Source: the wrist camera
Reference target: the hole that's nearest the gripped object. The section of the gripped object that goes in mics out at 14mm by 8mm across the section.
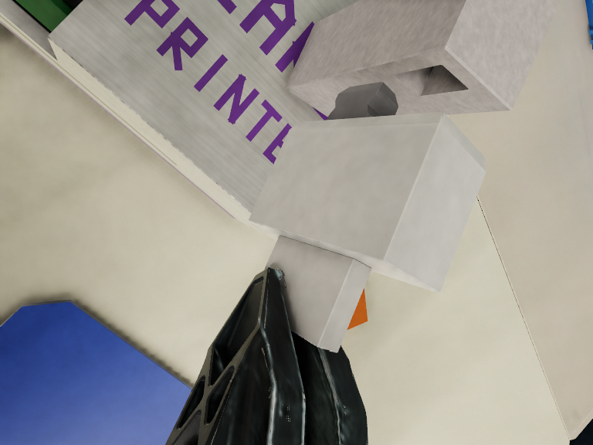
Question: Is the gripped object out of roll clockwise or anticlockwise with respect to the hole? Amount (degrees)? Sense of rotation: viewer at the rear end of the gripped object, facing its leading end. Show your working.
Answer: Across its leading end, its midline runs from (363, 81) to (379, 97)
Matched to the hole, that would run from (362, 82) to (381, 97)
So it's rolled about 8° clockwise
=> clockwise, 8 deg
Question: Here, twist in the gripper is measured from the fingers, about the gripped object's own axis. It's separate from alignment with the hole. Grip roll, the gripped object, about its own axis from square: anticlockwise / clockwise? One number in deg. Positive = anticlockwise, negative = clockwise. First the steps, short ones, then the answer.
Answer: Across its leading end, its midline runs from (363, 81) to (379, 97)
Square in the fingers, that would run from (362, 82) to (381, 97)
So it's rolled about 7° clockwise
=> -7
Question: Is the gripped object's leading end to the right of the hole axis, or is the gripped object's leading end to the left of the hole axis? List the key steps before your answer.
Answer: Leading end at (372, 89), hole at (429, 81)
Gap along the axis ≈ 6.9 mm
Pushed straight in, it lands at (383, 64)
Its miss has a component of 49.0 px to the left
Scale that way ≈ 4.16 px/mm
Offset = 49.0 / 4.16 = 11.8 mm
=> left
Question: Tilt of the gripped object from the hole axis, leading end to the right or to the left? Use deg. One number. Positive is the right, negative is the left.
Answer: -1
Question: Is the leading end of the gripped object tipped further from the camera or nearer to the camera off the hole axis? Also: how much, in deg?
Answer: further, 5 deg
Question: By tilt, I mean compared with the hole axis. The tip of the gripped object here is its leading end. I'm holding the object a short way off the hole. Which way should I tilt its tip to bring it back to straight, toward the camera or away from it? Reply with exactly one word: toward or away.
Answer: toward
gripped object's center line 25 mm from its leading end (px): (332, 182)
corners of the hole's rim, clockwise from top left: (393, 74), (441, 64), (469, 89), (419, 96)
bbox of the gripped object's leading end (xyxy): [346, 78, 399, 99]
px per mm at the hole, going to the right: 4.2
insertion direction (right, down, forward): [0.42, -0.91, 0.03]
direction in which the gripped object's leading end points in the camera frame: [0.40, -0.91, 0.12]
